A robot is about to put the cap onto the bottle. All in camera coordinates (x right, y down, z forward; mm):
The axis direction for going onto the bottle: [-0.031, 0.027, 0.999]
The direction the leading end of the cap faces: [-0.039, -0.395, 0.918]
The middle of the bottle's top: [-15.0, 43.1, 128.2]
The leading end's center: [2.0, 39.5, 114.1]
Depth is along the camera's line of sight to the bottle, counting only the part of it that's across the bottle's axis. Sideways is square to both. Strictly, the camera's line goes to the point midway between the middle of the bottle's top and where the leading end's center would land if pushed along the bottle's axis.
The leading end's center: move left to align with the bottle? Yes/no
yes
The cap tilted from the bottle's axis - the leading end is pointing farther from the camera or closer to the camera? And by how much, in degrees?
closer, 25 degrees
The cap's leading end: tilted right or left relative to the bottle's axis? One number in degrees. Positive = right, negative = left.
-2
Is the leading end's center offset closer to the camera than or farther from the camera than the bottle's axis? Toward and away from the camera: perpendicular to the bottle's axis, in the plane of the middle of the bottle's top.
closer
